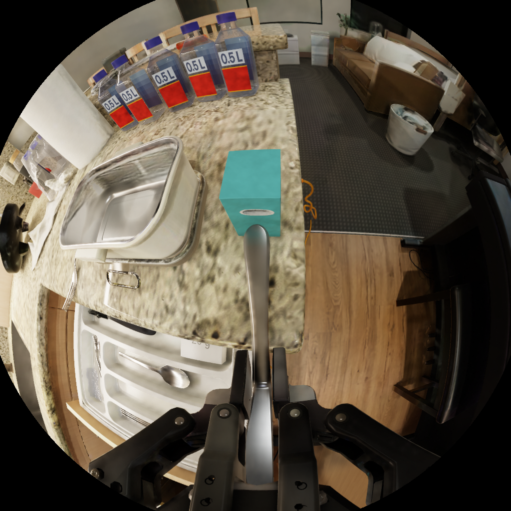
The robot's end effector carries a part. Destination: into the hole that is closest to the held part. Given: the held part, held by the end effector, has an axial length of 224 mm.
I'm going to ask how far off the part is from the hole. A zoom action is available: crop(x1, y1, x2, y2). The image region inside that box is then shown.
crop(180, 180, 330, 330)
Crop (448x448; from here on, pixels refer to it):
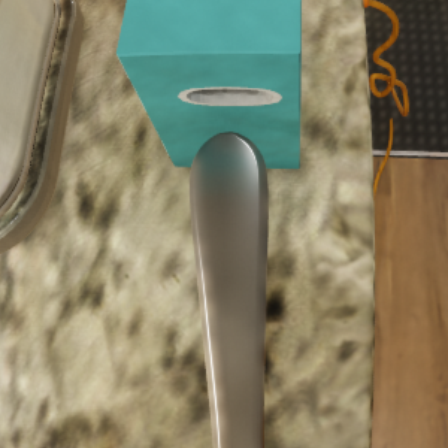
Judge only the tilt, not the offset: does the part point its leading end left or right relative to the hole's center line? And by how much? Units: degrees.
Left, 5°
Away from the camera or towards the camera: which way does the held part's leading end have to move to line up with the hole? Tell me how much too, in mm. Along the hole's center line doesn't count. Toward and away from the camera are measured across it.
Towards, 9 mm
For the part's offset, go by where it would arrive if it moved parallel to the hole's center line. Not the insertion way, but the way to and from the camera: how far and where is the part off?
9 mm too far from the camera
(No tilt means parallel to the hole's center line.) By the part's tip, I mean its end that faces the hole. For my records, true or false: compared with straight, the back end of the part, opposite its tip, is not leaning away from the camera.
True
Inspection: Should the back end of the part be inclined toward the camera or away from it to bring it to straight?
The back end should be inclined 9° away from the camera.
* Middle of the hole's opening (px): (229,97)
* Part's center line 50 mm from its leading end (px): (232,325)
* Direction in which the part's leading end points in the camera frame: [-0.02, -0.91, 0.42]
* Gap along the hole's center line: 6 mm
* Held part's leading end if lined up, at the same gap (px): (227,117)
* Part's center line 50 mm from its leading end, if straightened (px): (211,330)
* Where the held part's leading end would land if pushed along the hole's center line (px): (228,113)
